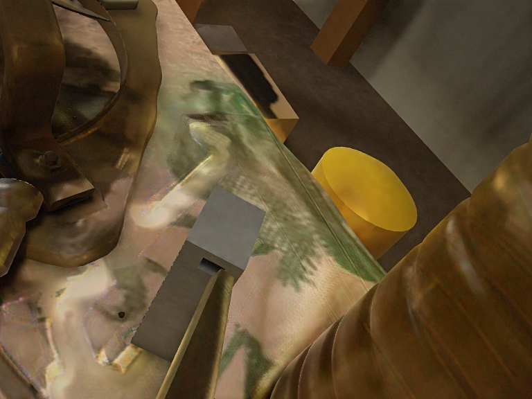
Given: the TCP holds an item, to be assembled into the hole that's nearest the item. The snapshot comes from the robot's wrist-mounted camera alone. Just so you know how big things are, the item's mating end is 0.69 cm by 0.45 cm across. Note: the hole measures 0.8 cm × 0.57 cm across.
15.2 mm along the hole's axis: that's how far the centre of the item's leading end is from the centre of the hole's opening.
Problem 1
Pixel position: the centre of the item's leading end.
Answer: (222, 276)
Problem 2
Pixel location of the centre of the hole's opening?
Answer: (211, 268)
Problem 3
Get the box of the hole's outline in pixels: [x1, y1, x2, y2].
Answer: [197, 257, 225, 278]
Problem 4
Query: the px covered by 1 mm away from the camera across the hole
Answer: 2.1
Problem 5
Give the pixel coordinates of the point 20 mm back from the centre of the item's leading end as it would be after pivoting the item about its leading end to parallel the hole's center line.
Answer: (199, 333)
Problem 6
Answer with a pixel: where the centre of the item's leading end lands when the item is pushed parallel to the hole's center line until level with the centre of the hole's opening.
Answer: (237, 241)
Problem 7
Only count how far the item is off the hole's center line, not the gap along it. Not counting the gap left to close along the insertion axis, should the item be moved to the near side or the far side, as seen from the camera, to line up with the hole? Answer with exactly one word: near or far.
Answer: far
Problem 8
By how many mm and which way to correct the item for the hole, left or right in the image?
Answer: 4 mm left
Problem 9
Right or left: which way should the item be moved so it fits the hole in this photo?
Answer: left
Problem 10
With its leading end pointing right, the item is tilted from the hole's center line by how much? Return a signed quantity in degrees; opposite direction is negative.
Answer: -4
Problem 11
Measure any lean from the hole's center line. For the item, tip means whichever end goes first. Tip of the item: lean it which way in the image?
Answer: Right
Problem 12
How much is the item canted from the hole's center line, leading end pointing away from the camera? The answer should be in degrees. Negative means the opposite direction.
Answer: 9
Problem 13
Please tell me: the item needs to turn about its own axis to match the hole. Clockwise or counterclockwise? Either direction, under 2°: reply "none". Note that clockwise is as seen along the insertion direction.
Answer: counterclockwise
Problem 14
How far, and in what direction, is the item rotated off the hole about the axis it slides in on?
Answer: 15 degrees clockwise
